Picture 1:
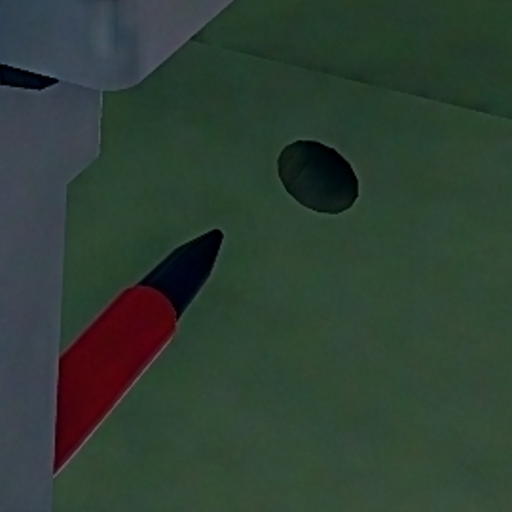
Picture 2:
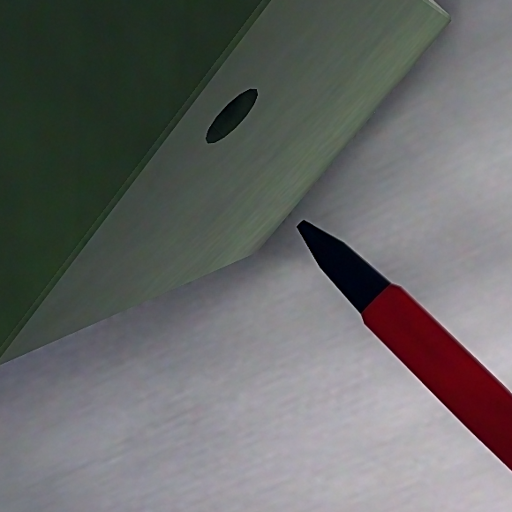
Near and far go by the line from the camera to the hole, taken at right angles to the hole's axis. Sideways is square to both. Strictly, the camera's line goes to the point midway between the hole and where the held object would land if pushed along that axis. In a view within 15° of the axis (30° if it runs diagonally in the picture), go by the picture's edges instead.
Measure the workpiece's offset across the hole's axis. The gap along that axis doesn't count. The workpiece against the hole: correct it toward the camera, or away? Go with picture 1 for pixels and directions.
away

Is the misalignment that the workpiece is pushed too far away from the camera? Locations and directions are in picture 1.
No

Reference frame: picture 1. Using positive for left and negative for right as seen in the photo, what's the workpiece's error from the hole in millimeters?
+4 mm

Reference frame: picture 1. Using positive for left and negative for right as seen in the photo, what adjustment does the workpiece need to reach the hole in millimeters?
-4 mm

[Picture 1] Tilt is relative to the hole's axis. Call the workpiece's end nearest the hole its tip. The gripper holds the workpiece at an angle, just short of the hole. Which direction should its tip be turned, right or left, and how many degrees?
Left, 2 degrees

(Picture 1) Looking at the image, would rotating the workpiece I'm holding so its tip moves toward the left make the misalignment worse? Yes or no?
No

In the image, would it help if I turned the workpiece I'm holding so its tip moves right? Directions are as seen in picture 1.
No
